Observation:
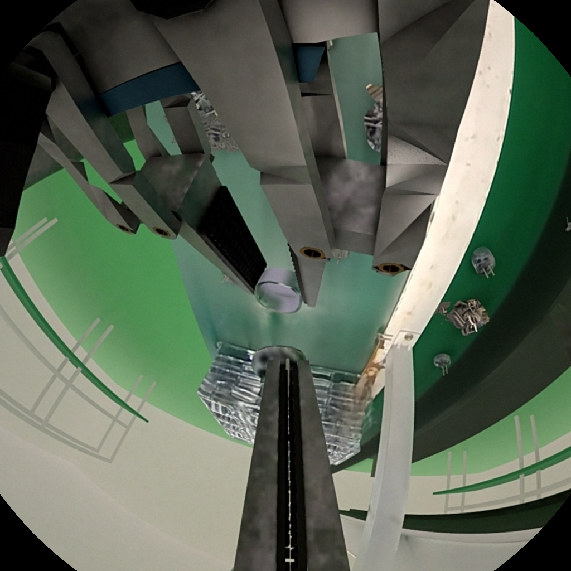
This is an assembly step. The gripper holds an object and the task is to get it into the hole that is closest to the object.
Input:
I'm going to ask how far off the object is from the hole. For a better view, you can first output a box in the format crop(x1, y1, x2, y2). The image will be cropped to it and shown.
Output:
crop(250, 240, 410, 400)
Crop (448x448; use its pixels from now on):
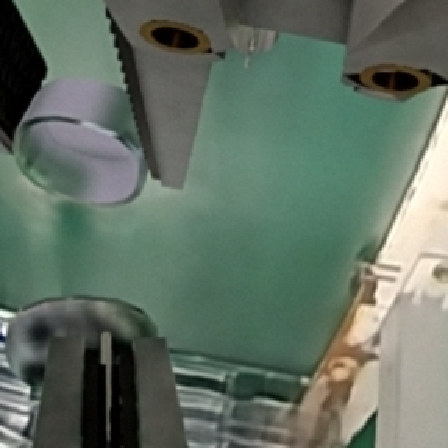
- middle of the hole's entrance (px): (78, 163)
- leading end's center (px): (82, 346)
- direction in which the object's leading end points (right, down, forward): [0.00, -0.38, 0.93]
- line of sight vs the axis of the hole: 47 degrees
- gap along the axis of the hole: 38.6 mm
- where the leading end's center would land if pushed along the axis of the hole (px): (140, 176)
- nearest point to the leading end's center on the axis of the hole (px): (6, 326)
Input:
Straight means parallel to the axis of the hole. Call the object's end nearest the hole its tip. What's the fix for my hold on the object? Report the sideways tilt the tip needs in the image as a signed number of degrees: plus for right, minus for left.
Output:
10°
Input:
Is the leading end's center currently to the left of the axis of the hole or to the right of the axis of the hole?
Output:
right
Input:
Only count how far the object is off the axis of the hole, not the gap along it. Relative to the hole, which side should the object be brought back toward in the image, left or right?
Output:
Left
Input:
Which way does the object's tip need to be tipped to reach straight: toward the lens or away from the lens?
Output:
Toward the lens, by 23°.
